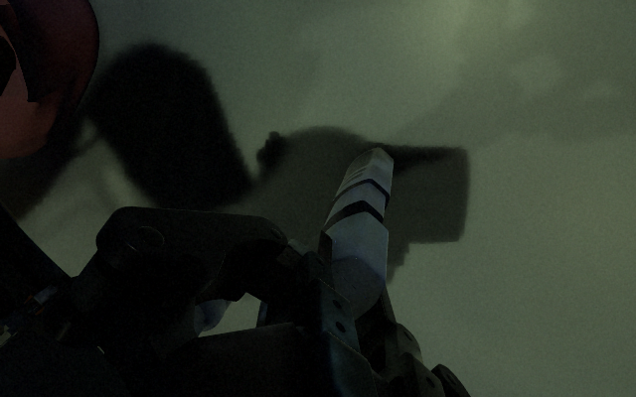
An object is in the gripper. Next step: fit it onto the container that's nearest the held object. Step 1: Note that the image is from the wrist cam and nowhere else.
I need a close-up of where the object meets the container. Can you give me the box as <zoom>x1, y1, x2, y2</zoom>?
<zoom>290, 170, 450, 330</zoom>
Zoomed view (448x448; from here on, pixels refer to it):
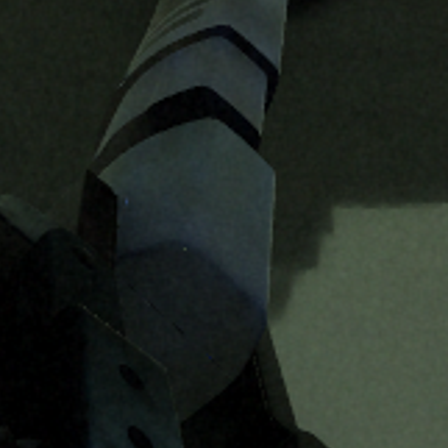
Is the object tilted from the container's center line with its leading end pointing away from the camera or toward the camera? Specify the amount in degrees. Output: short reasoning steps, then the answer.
Leading end at (164, 215)
30 mm back along its center line: (137, 306)
If it were straight, that would be at (136, 310)
The difference has a component of 4.3 px toward the camera
At about 4.8 px/mm, that's 4.3 / 4.8 = 0.9 mm
Its tail end leans asin(0.9 / 30) = 2° that way, so its leading end points away from the camera
Answer: 2° away
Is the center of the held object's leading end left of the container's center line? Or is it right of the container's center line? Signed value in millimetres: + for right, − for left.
+2.3
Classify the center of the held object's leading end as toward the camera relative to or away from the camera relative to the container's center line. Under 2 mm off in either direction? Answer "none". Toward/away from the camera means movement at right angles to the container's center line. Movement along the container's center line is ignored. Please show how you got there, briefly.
Leading end at (164, 215), container at (165, 172)
Gap along the axis ≈ 6.7 mm
Pushed straight on, it lands at (169, 198)
Its miss has a component of 22.9 px away from the camera
Scale that way ≈ 4.3 px/mm
Offset = 22.9 / 4.3 = 5.3 mm
Answer: Away
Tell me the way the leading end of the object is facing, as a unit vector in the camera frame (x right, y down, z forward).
[0.23, -0.37, 0.90]
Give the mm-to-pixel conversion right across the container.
5.1
